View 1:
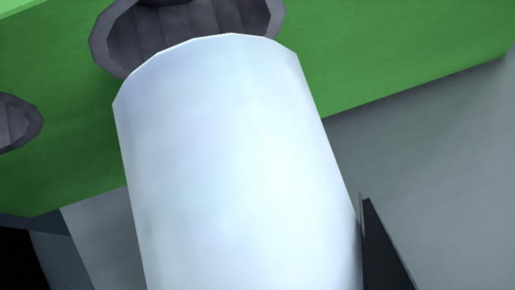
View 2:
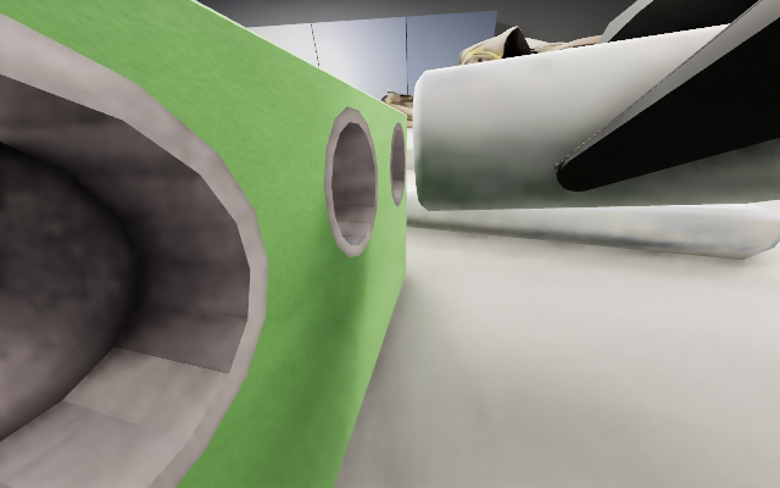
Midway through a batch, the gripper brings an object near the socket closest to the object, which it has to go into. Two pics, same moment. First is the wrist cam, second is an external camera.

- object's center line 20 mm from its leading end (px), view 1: (234, 183)
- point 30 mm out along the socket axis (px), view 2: (457, 189)
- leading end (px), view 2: (419, 148)
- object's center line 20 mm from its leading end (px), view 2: (493, 142)
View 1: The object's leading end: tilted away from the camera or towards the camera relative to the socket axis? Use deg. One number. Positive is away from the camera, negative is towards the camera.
4
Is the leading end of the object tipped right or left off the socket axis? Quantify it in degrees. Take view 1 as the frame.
1° left
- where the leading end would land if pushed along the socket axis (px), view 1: (186, 5)
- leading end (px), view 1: (207, 86)
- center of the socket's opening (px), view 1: (191, 36)
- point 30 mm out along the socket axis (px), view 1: (224, 161)
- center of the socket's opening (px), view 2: (358, 187)
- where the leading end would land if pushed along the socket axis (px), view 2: (359, 149)
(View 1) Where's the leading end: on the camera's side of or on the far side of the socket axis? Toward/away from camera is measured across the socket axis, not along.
camera's side
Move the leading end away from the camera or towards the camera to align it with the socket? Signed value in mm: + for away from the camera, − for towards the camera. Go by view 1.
11
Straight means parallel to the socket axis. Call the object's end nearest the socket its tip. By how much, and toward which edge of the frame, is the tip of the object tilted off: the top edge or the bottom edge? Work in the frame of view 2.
4° toward the bottom edge
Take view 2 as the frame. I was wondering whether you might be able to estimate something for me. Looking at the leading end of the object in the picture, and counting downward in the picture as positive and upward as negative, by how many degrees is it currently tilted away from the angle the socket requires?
+4°
